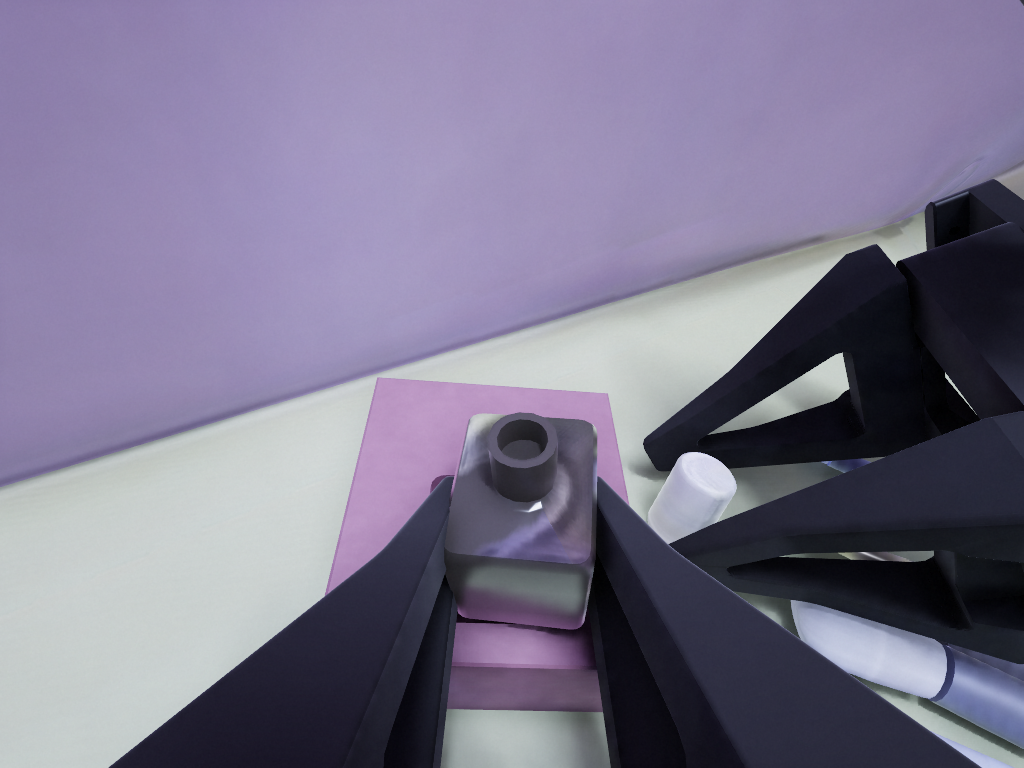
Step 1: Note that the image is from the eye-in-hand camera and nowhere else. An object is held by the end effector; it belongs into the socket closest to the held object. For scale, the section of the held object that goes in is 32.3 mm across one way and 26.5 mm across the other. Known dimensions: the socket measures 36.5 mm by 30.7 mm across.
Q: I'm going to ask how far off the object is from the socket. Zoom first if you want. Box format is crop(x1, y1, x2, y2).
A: crop(370, 270, 790, 690)
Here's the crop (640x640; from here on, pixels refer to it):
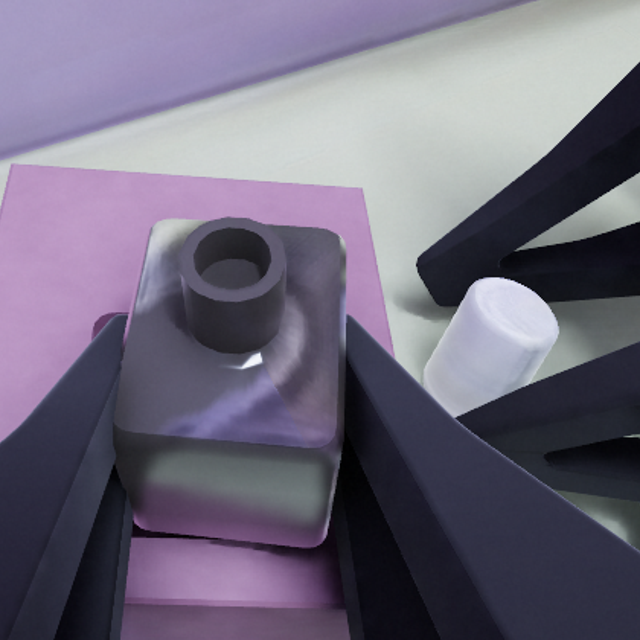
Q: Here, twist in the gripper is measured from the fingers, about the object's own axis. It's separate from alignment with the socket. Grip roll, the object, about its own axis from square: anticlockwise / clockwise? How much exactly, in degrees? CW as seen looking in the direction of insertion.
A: 7° clockwise
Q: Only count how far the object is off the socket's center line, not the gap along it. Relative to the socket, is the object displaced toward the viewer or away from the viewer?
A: Toward the viewer
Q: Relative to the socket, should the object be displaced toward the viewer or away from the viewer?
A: Away from the viewer
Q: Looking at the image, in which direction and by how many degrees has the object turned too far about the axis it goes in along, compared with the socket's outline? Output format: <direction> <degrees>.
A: clockwise 7
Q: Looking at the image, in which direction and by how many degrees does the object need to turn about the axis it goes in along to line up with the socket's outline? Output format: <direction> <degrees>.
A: counterclockwise 7
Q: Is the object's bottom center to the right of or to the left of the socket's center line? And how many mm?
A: 8.0 mm right
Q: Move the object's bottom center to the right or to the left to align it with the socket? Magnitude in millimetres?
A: 8.0 mm left
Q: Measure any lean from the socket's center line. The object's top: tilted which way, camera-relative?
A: Toward the camera.
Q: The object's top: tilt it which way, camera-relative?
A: Away from the camera.
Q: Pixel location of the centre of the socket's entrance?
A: (186, 415)
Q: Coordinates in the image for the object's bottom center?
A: (238, 430)
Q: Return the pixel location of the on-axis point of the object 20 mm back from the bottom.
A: (241, 359)
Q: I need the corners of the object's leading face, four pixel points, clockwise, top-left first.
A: (166, 327), (331, 344), (326, 555), (129, 531)
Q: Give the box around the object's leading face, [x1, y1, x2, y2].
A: [129, 327, 331, 555]
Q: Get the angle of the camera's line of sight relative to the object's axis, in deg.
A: 26
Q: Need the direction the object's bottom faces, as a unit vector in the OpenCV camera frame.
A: [0.00, 0.68, 0.73]
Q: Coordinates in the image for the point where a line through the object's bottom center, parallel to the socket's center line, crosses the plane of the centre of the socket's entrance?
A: (236, 441)
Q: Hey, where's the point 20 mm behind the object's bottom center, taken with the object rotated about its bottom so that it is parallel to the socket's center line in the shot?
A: (258, 353)
